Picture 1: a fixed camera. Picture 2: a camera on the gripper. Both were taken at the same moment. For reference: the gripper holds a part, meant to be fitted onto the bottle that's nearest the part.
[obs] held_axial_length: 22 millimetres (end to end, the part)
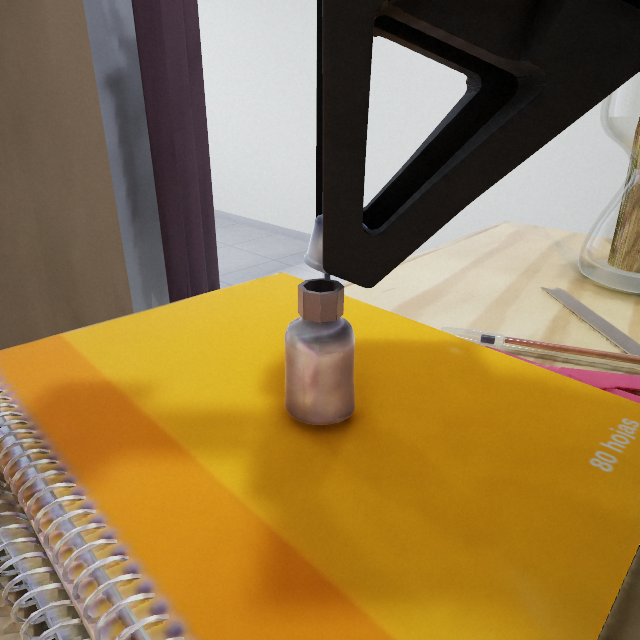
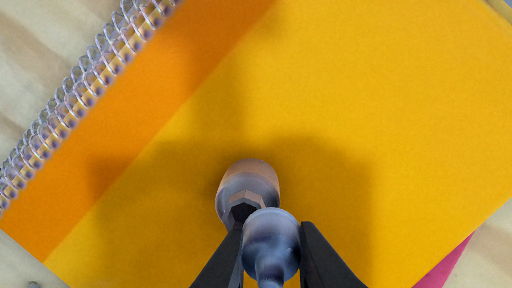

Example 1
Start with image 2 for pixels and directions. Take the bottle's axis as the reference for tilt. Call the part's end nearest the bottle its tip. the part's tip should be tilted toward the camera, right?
no
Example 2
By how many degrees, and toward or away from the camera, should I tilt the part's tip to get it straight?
12 degrees, away from the camera.
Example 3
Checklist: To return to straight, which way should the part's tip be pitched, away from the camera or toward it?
The tip should be pitched 12° away from the camera.
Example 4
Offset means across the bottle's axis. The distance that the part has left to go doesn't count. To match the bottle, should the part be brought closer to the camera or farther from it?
Closer
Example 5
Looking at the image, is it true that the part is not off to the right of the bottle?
No
